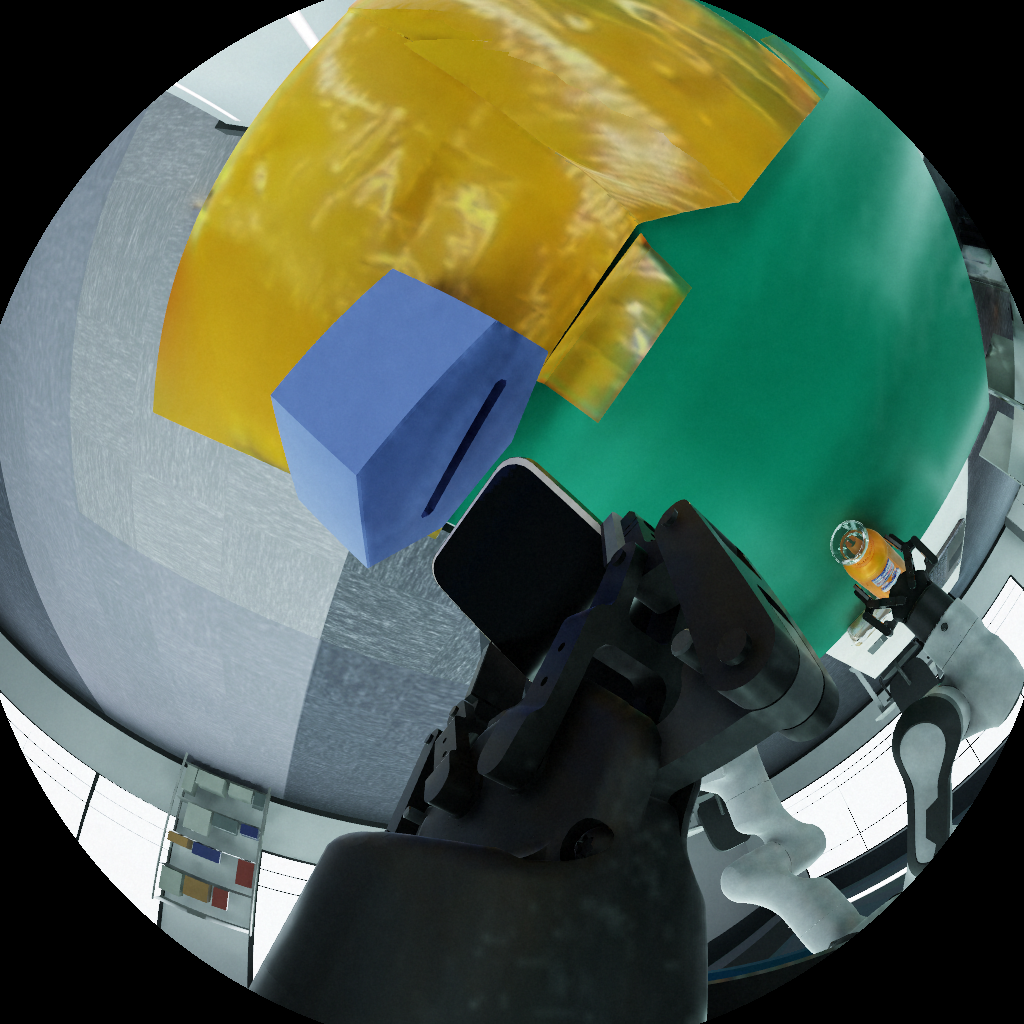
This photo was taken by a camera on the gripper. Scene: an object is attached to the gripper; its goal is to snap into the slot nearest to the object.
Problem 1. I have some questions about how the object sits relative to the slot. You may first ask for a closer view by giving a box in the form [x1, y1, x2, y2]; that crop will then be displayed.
[320, 350, 660, 690]
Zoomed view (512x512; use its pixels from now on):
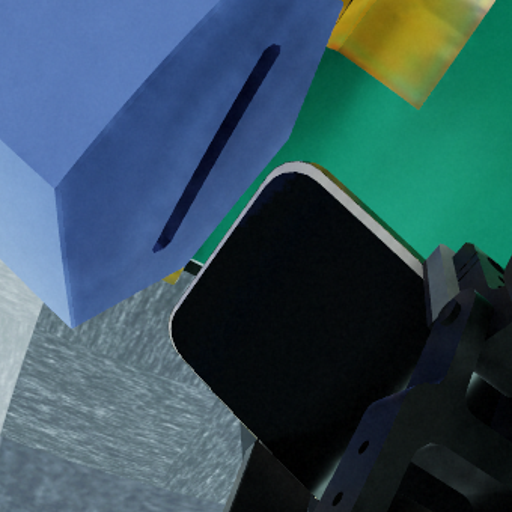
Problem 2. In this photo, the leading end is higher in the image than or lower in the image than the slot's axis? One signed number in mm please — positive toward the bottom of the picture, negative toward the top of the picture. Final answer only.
20
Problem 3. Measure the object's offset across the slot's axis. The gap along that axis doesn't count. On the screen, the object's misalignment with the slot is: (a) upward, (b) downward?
(b) downward
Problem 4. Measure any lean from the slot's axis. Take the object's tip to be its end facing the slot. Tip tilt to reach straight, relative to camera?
6° toward the camera.
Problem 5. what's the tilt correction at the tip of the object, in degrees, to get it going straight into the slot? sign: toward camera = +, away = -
+6°
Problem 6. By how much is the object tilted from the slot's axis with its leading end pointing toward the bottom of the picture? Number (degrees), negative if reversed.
-7
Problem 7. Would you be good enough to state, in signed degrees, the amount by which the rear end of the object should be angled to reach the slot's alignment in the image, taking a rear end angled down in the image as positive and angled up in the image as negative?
-7°
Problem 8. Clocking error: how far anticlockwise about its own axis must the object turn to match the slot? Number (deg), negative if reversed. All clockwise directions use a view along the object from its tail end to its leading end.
2
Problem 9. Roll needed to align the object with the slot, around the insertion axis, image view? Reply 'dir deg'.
ccw 2
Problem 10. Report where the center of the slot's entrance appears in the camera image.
(212, 154)
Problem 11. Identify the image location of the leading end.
(221, 244)
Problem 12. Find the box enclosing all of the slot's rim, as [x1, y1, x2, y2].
[149, 43, 283, 255]
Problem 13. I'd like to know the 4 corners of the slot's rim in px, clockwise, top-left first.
(268, 43), (283, 46), (168, 246), (149, 255)
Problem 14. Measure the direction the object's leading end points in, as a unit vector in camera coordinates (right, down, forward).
[-0.69, -0.68, 0.24]
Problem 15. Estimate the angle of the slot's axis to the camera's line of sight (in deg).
70
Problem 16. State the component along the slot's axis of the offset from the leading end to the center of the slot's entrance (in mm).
20
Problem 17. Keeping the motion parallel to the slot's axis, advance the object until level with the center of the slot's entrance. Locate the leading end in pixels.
(170, 204)
